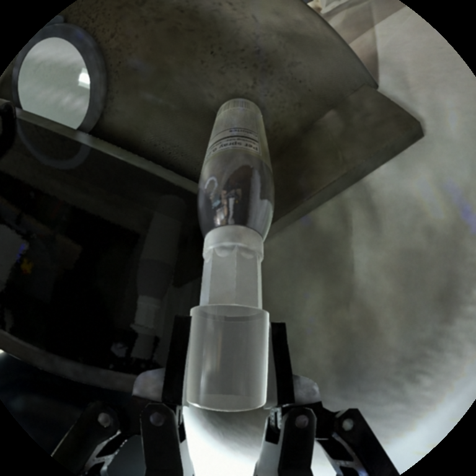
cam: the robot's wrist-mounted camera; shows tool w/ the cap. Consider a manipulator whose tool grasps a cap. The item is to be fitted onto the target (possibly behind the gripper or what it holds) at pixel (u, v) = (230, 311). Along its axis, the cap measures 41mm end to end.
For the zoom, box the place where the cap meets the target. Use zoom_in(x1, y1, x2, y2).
zoom_in(170, 280, 340, 450)
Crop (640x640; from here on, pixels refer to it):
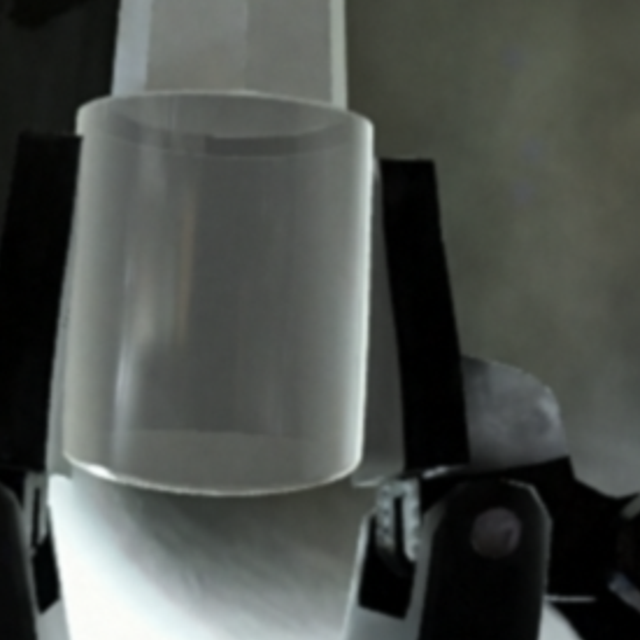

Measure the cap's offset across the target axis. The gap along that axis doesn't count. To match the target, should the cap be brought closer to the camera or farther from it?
Farther

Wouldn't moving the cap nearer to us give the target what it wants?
No

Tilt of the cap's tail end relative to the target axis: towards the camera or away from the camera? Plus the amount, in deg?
towards, 2 deg

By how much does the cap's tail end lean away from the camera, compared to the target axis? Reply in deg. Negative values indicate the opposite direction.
-2

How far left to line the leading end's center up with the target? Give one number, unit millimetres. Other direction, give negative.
-1

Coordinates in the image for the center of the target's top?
(229, 117)

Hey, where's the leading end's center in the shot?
(224, 130)

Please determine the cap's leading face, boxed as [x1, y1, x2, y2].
[78, 90, 371, 158]

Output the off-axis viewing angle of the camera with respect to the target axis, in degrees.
78 deg

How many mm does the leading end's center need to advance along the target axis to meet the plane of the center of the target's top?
2 mm

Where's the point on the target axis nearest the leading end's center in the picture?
(228, 135)

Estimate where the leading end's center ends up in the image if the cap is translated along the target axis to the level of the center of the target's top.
(225, 112)
